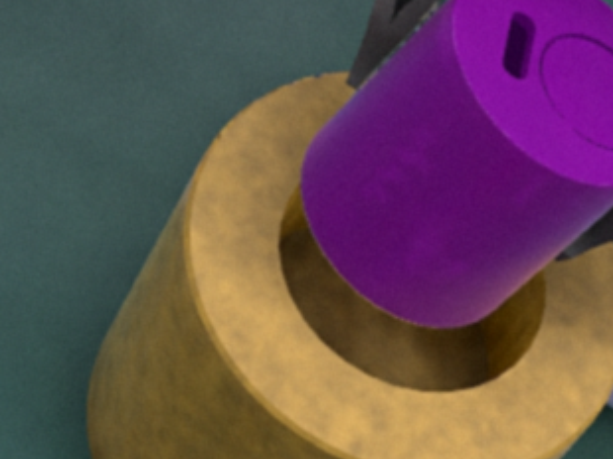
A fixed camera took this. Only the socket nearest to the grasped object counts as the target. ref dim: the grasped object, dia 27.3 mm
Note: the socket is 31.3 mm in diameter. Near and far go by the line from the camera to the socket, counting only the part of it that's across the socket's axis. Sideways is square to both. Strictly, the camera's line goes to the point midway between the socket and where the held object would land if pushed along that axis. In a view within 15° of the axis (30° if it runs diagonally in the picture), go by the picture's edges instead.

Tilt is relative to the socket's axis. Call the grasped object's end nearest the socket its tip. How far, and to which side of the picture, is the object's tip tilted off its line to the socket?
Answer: 9° to the left

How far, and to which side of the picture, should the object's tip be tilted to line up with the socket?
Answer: 9° to the right

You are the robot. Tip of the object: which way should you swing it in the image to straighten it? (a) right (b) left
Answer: a

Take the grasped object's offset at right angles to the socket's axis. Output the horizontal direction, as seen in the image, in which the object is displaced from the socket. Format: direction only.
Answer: left

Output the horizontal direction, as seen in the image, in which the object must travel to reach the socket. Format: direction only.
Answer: right

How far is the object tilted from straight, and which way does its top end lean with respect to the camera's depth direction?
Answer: 9 degrees, top end away from the camera

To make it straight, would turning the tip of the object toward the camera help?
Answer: No
